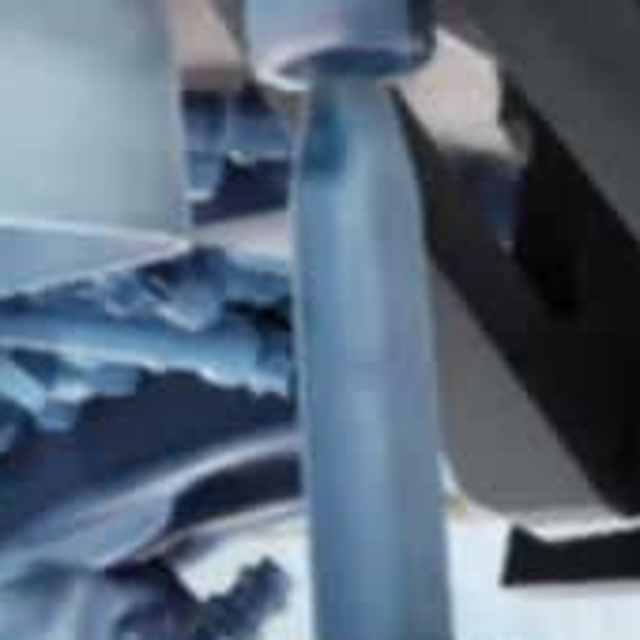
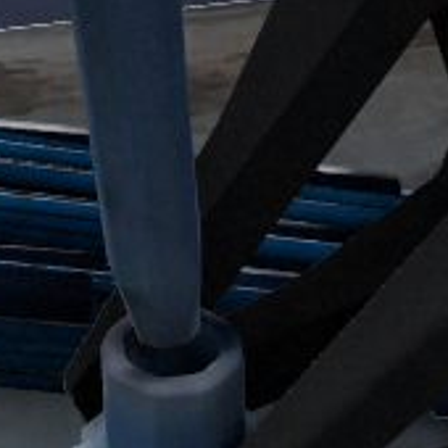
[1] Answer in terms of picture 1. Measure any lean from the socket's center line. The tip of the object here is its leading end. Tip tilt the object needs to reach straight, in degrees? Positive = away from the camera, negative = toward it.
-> -3.7°
